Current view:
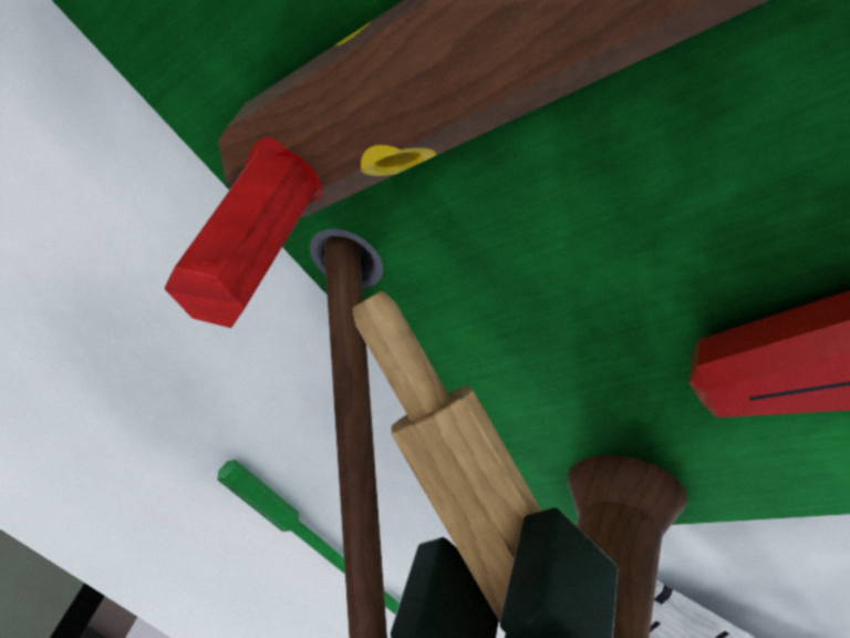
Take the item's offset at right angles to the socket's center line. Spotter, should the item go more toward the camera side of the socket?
No

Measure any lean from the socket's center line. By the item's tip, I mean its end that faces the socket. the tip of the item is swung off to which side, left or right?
left

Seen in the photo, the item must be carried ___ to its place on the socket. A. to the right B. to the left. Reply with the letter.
A

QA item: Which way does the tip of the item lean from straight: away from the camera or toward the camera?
The tip leans 8° toward the camera.

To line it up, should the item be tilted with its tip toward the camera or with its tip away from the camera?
Tilt it 8° with its tip away from the camera.
